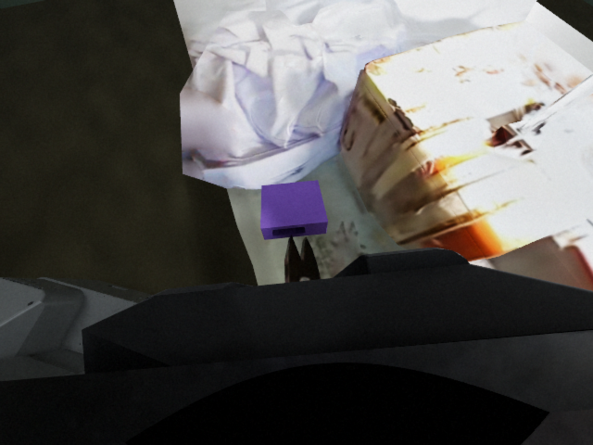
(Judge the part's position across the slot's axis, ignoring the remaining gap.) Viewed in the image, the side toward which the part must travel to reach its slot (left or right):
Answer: Left
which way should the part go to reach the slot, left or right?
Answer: left
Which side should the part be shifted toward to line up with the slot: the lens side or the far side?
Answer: the lens side
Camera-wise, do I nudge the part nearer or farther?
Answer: nearer
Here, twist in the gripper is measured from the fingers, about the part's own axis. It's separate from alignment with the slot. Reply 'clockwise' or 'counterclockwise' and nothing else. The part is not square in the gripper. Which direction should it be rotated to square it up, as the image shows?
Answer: counterclockwise
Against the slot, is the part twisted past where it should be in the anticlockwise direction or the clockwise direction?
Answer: clockwise
